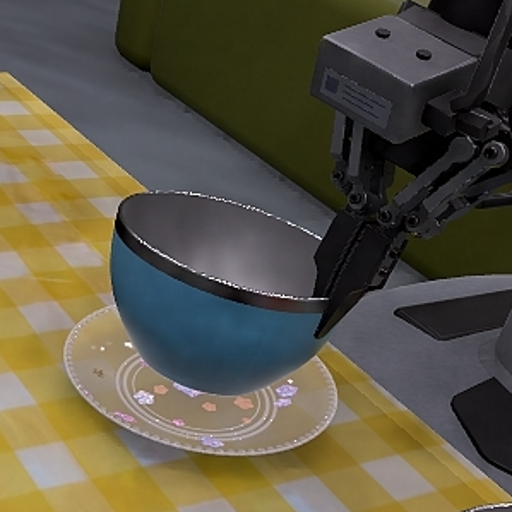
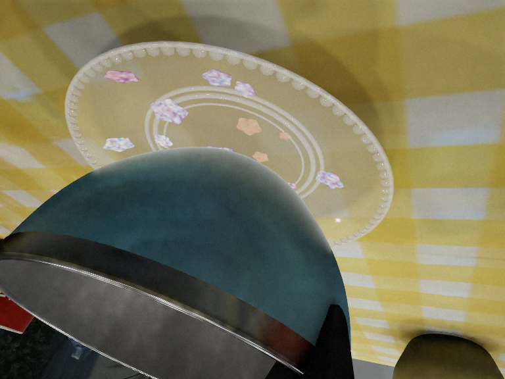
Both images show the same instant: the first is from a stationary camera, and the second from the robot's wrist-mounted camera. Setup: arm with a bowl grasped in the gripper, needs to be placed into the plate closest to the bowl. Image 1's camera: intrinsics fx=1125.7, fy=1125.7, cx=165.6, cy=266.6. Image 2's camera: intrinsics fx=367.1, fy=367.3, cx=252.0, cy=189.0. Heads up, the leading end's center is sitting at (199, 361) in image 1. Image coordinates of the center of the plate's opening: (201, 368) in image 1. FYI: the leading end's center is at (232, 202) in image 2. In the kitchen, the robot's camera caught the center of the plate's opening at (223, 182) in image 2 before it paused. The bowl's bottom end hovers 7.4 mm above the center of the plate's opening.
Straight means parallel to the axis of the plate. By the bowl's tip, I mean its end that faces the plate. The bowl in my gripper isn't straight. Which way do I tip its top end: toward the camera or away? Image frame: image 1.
Toward the camera.
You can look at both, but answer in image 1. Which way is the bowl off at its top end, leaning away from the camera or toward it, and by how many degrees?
Away from the camera, 6°
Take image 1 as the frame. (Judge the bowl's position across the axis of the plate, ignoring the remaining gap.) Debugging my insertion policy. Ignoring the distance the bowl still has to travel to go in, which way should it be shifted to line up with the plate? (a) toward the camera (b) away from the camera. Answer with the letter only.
b
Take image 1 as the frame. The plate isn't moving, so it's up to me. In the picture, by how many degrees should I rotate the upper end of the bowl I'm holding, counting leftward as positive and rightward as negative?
5°
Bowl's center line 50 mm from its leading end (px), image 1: (228, 274)
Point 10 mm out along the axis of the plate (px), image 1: (205, 351)
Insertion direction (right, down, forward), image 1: [-0.17, 0.88, 0.45]
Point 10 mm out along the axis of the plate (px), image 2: (217, 201)
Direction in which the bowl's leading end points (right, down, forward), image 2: [0.32, -0.74, 0.59]
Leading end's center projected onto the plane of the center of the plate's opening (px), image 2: (236, 188)
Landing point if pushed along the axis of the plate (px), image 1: (197, 373)
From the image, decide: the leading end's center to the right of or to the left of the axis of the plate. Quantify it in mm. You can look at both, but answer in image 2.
Right, 6 mm
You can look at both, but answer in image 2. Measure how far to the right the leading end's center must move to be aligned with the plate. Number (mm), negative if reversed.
-6
